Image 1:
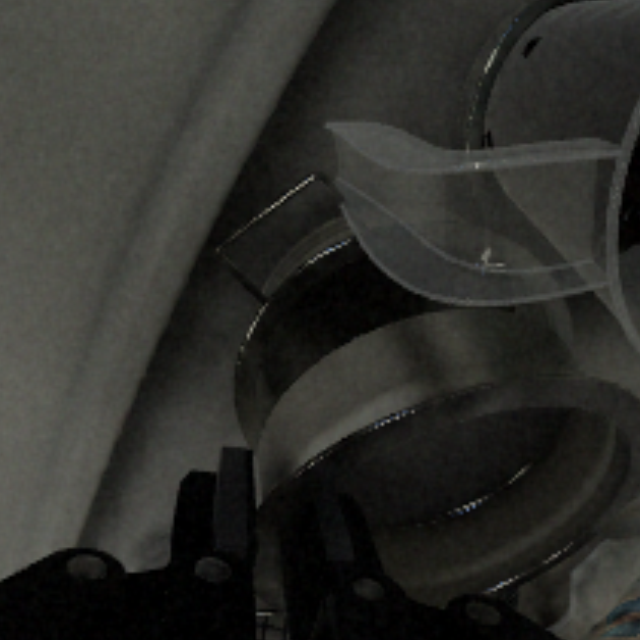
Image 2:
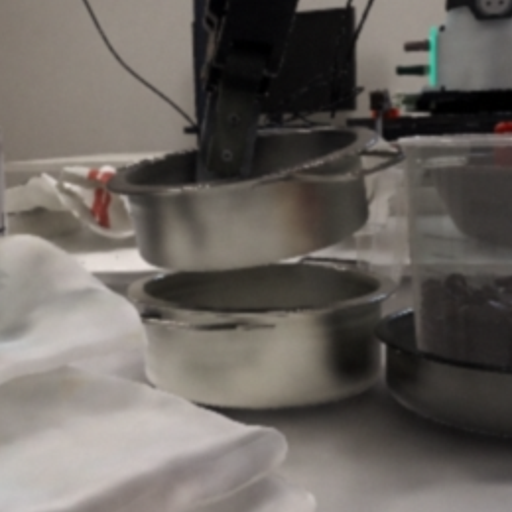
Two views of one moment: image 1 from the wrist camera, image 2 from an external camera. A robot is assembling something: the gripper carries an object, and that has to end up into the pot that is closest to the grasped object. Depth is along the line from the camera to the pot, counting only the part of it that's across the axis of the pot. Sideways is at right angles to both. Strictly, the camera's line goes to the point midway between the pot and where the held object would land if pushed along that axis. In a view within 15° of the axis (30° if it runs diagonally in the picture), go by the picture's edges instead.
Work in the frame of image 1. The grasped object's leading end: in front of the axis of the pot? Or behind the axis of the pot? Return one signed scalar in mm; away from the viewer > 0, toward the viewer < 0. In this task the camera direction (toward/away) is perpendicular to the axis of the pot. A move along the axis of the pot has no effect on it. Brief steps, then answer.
Image 1: leading end at (424, 436), pot at (414, 391)
Image 2: leading end at (253, 235), pot at (260, 282)
Let g be the gap along the axis, d the offset away from image 1's camera, and s the offset to the right in image 1
s ≈ -2.2 mm
In image 1 it looks 11.6 mm out along the axis: 0.63 g + 0.78 d + 0.01 s = 11.6
In image 2 it looks 17.3 mm out along the axis: 0.98 g - 0.13 d - 0.13 s = 17.3
Solving: g = 17.5 mm, d = 0.8 mm
=> +0.8
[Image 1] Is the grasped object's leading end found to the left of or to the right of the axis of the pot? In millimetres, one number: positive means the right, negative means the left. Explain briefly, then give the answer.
Leading end at (424, 436), pot at (414, 391)
Gap along the axis ≈ 17.4 mm
Pushed straight in, it lands at (408, 396)
Its miss has a component of 7.8 px to the left
Scale that way ≈ 3.62 px/mm
Offset = 7.8 / 3.62 = 2.2 mm
=> -2.2
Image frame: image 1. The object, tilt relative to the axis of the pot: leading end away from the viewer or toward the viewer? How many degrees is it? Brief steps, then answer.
If it were straight, the object would be seen about 43° from end-on
It's seen about 54° from end-on
Its rear end leans 54 - 43 = 11° away from the viewer, so its leading end points toward the viewer
=> 11° toward
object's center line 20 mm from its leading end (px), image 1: (448, 500)
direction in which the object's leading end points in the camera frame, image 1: [-0.22, -0.58, 0.78]
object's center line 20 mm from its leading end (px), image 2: (244, 183)
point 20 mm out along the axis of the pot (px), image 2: (259, 229)
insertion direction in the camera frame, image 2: [0.03, 0.99, 0.13]
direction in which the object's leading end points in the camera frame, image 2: [0.19, 0.95, 0.23]
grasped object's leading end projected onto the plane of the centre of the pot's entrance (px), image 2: (254, 282)
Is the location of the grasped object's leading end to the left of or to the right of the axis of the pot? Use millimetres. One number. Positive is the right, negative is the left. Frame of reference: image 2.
-2.2
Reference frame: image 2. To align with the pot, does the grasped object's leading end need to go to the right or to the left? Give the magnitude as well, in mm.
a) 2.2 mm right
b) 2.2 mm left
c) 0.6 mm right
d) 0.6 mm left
a
